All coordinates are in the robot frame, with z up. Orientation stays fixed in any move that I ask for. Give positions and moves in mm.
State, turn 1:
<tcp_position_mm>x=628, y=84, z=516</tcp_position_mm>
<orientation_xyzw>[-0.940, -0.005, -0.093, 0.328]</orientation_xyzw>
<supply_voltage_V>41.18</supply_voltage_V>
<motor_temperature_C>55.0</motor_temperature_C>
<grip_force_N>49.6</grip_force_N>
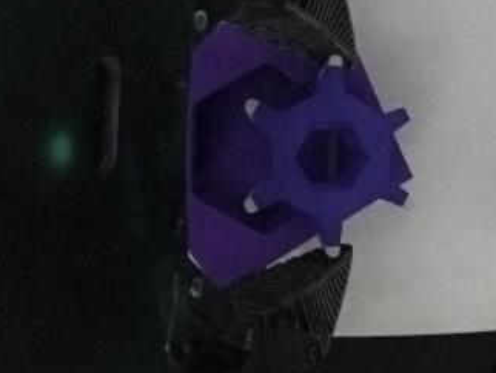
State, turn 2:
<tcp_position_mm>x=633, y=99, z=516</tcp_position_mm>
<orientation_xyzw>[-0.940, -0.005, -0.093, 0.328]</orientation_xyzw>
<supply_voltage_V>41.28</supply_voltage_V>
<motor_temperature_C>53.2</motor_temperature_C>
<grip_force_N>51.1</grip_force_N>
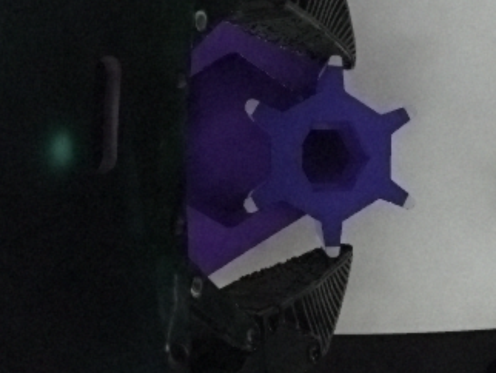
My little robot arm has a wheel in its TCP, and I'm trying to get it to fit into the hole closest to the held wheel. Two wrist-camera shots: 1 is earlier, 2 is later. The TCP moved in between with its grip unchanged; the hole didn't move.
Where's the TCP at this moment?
x=633, y=99, z=516
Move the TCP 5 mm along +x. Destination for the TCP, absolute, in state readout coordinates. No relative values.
x=638, y=99, z=516
